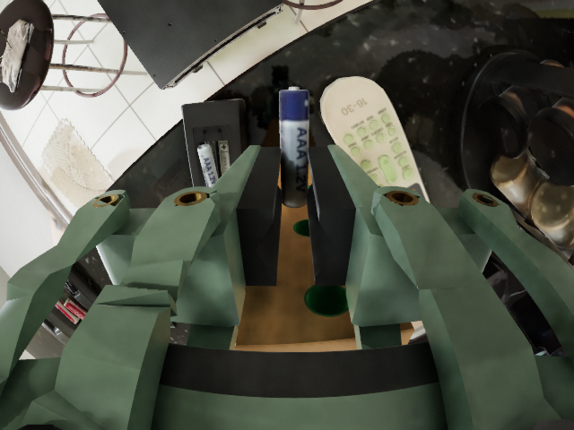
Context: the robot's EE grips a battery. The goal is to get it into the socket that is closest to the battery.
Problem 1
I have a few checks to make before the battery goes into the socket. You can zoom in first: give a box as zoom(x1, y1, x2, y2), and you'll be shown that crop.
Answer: zoom(220, 80, 380, 240)
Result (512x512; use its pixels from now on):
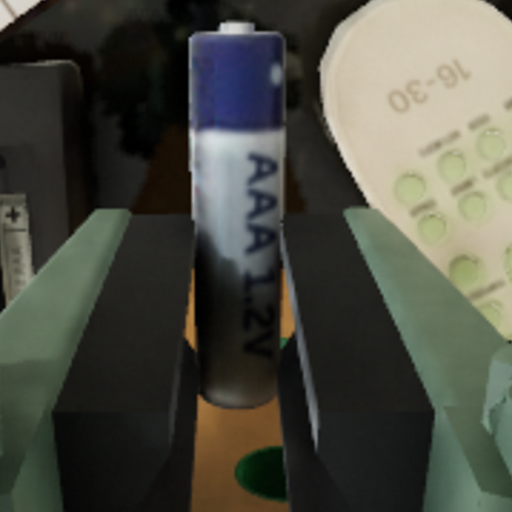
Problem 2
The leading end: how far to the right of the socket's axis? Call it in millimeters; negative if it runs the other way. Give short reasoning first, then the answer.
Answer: Leading end at (238, 394), socket at (288, 472)
Gap along the axis ≈ 12.6 mm
Pushed straight in, it lands at (237, 481)
Its miss has a component of 51.2 px to the left
Scale that way ≈ 7.59 px/mm
Offset = 51.2 / 7.59 = 6.7 mm
Answer: -6.7
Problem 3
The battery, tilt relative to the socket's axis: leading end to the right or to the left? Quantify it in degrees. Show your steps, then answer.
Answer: Leading end at (238, 394)
30 mm back along its center line: (238, 152)
If it were straight, that would be at (239, 152)
The difference has a component of 1.6 px to the left
At about 9.06 px/mm, that's 1.6 / 9.06 = 0.2 mm
Its back end leans asin(0.2 / 30) = 0° that way
Answer: 0°
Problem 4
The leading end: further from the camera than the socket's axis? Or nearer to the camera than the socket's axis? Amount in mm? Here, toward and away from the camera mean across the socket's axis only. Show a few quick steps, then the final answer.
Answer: Leading end at (238, 394), socket at (288, 472)
Gap along the axis ≈ 12.6 mm
Pushed straight in, it lands at (237, 481)
Its miss has a component of 10.4 px nearer to the camera
Scale that way ≈ 4.02 px/mm
Offset = 10.4 / 4.02 = 2.6 mm
Answer: 2.6 mm nearer
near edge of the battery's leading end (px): (236, 414)
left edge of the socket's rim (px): (239, 471)
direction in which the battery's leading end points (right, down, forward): [0.01, 0.87, 0.49]
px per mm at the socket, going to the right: 7.5
